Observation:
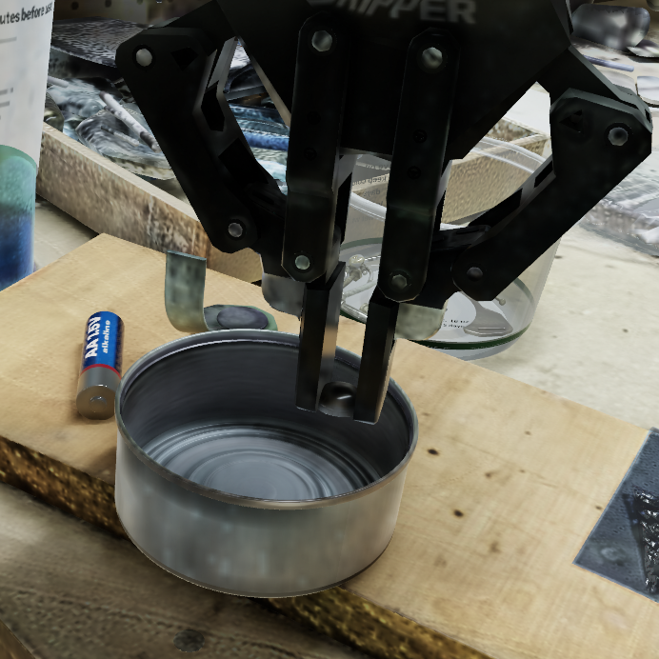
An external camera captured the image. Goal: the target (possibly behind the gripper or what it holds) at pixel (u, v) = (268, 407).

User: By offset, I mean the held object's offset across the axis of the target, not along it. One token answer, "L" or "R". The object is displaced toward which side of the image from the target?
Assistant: R

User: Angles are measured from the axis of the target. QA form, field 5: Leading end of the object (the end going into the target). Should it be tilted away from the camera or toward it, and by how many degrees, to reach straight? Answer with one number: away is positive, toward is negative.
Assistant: 3.3°

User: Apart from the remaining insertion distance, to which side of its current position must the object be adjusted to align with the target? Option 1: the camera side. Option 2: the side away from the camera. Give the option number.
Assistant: 2

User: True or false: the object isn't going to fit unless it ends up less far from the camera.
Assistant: False
